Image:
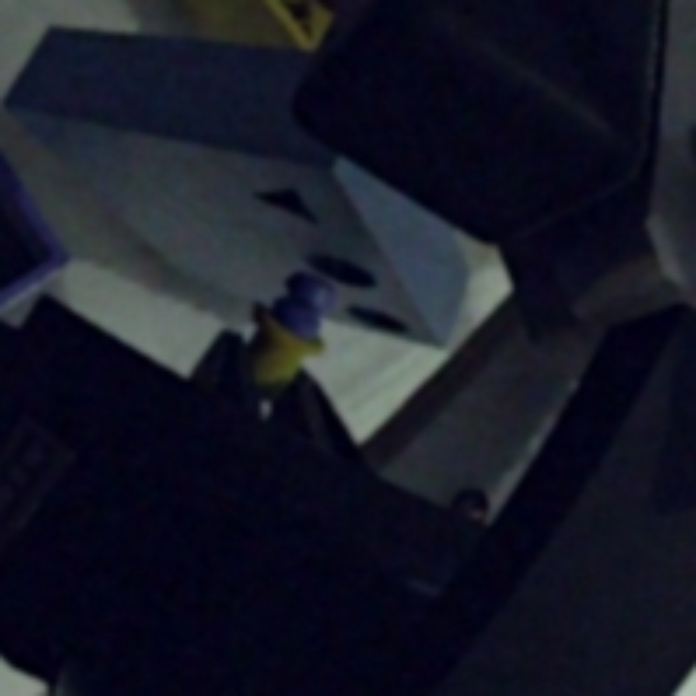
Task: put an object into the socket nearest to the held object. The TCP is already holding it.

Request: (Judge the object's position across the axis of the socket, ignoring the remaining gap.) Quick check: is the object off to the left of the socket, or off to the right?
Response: It's off to the left.
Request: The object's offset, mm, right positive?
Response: -4.1 mm
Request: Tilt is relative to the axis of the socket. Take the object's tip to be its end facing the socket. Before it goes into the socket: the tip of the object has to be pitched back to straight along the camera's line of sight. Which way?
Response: Away from the lens
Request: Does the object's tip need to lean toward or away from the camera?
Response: It needs to lean away from the camera.
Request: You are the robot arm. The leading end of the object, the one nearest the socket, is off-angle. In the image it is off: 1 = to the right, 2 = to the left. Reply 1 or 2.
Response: 1
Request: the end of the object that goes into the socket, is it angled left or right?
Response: right
